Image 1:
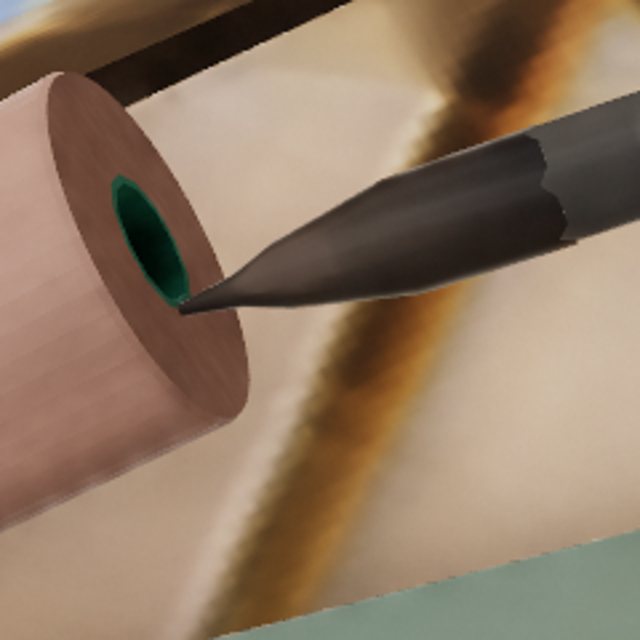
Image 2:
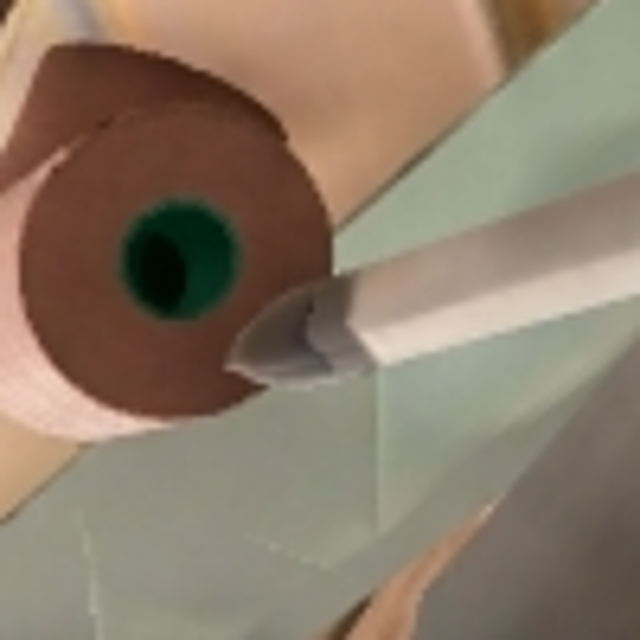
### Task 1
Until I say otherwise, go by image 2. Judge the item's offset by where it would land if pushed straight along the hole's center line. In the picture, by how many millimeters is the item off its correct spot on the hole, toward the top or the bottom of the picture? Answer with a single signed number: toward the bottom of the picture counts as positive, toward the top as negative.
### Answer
+8.5 mm

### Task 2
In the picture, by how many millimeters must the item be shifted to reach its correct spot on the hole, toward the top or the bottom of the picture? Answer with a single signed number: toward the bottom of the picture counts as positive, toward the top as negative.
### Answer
-8.5 mm

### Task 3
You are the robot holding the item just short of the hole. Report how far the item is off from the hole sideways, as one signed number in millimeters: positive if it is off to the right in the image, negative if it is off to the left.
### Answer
+4.0 mm

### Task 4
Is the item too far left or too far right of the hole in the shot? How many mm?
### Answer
Right, 4.0 mm

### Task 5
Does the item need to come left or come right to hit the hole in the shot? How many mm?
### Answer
Left, 4.0 mm

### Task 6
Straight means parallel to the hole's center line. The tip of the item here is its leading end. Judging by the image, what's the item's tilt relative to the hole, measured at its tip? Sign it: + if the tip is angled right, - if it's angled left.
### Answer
-8.4°

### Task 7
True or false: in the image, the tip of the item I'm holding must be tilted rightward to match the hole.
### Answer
True

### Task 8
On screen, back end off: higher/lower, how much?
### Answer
Higher, 3.5°
